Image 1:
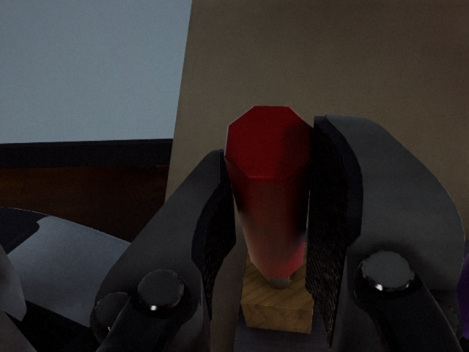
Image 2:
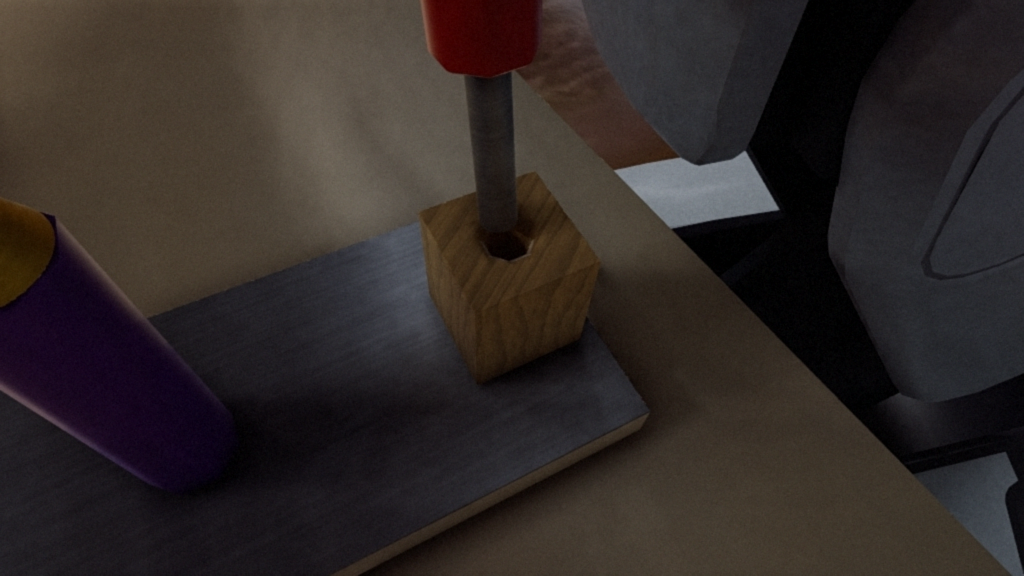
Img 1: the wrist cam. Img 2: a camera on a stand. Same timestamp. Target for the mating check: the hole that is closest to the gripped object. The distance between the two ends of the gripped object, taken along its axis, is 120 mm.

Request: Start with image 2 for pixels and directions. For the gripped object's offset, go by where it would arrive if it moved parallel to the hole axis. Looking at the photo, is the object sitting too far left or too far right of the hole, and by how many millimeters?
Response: Too far left, 2 mm

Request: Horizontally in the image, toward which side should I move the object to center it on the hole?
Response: The right.

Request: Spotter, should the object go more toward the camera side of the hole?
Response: Yes

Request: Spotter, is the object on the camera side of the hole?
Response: No

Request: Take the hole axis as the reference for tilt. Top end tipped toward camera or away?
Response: away

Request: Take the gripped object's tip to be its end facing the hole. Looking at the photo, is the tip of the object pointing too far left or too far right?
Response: It's pointing too far right.

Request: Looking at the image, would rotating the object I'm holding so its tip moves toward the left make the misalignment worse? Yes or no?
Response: No

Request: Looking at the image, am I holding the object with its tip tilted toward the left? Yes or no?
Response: No
